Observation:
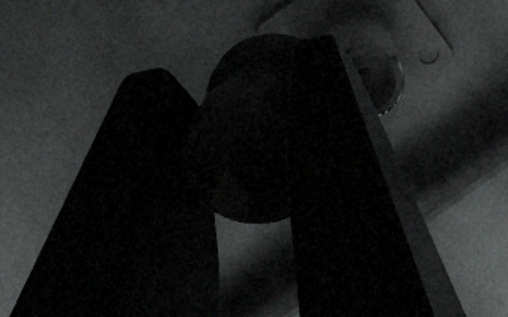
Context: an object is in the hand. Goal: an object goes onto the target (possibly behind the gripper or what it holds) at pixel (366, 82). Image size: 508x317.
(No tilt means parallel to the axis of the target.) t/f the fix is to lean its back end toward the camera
true

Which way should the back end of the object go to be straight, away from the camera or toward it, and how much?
Toward the camera, 6 degrees.

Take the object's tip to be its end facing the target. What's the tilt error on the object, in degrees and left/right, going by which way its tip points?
14° right

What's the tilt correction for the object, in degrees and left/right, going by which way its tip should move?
14° left

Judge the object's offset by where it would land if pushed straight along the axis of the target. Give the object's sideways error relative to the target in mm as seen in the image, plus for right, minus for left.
-9.3 mm

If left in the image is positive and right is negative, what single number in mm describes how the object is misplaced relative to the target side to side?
+9.3 mm

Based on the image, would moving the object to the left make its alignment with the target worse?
Yes
